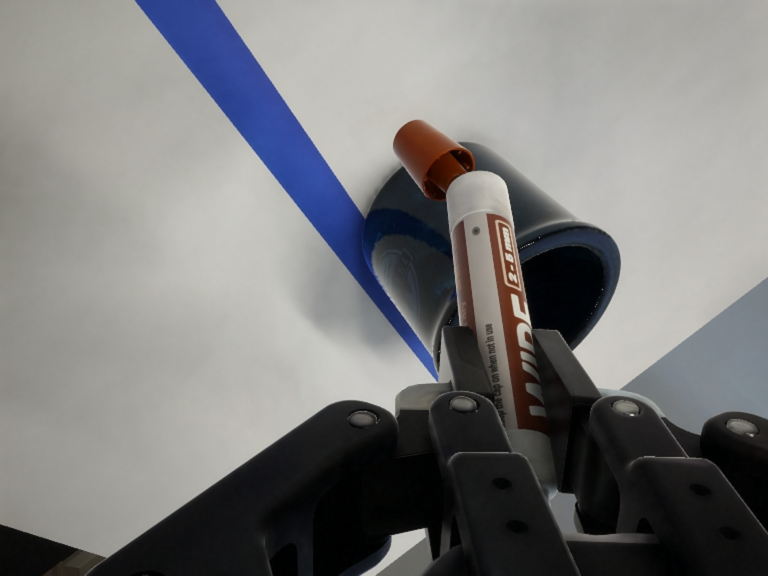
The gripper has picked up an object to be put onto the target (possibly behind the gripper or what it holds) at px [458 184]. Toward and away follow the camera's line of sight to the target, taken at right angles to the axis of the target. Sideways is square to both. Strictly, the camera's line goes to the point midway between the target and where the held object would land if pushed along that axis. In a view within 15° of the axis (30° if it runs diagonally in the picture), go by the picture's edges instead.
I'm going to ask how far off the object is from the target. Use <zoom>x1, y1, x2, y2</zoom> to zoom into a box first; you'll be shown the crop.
<zoom>410, 120, 590, 300</zoom>
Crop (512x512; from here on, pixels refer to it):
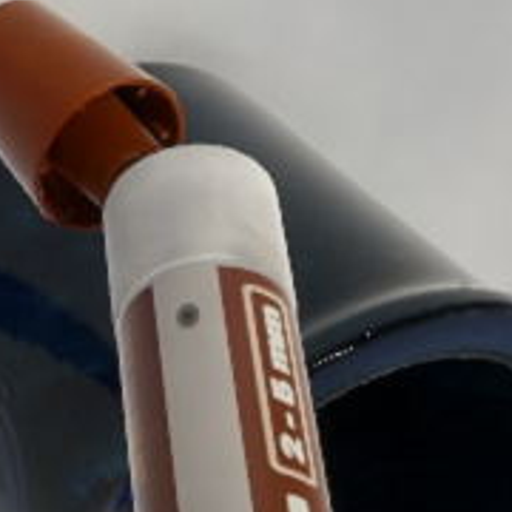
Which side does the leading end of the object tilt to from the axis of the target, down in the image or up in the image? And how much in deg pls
25° up
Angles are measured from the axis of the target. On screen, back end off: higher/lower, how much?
Lower, 25°
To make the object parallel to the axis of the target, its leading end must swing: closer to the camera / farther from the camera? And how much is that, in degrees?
12° closer
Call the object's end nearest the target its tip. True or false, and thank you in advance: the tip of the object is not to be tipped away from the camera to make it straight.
True
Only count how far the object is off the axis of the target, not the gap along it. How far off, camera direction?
1 mm too far from the camera.
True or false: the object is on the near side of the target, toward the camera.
False
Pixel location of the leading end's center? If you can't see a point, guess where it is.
[189, 208]
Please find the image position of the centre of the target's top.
[138, 184]
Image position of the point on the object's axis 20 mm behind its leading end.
[209, 350]
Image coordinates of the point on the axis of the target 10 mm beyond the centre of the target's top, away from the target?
[190, 234]
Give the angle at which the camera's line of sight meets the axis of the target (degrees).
47
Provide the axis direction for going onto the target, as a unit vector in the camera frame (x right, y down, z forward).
[-0.46, -0.61, 0.65]
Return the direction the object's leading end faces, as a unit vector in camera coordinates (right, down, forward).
[-0.01, -0.77, 0.63]
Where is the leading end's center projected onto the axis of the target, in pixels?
[173, 218]
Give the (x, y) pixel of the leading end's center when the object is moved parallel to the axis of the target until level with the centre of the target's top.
[154, 175]
